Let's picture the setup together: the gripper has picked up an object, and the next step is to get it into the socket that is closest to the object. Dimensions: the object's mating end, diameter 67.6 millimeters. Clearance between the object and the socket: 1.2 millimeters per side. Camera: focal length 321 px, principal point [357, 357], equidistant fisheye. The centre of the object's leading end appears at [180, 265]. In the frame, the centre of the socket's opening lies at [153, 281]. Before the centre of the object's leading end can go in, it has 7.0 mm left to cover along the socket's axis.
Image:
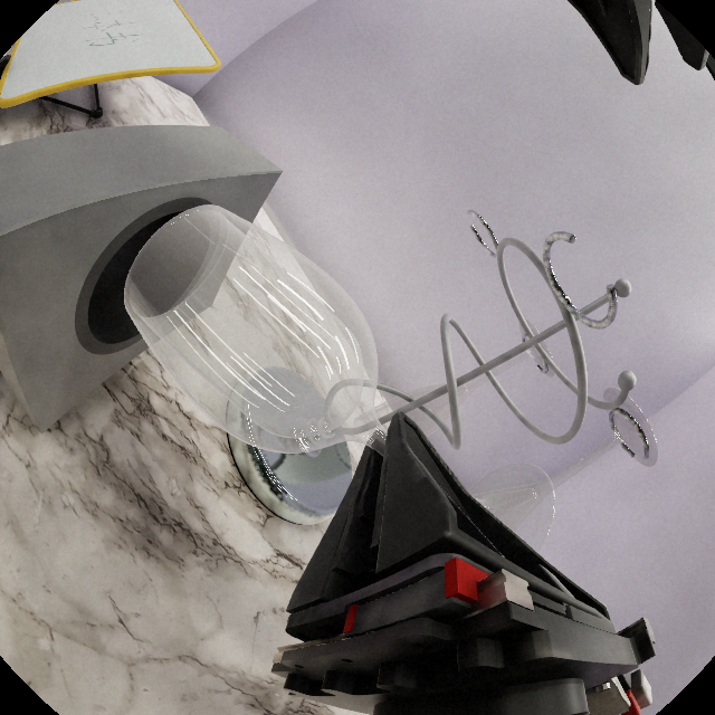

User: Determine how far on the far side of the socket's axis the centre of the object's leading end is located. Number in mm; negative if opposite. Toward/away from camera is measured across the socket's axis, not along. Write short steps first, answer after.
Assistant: Leading end at [180, 265], socket at [153, 281]
Gap along the axis ≈ 7.0 mm
Pushed straight in, it lands at [170, 255]
Its miss has a component of 4.2 px nearer to the camera
Scale that way ≈ 1.09 px/mm
Offset = 4.2 / 1.09 = 3.9 mm
Answer: -3.9
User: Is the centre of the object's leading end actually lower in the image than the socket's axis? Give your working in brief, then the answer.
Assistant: Leading end at [180, 265], socket at [153, 281]
Gap along the axis ≈ 7.0 mm
Pushed straight in, it lands at [170, 255]
Its miss has a component of 30.2 px toward the top of the picture
Scale that way ≈ 2.35 px/mm
Offset = 30.2 / 2.35 = 12.9 mm
Answer: no
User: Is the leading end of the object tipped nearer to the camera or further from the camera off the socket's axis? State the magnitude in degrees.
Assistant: further, 3°
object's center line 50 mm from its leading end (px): [264, 342]
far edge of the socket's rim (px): [177, 300]
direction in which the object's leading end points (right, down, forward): [-0.76, -0.65, -0.07]
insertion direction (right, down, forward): [-0.75, -0.65, -0.13]
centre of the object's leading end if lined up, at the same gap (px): [162, 290]
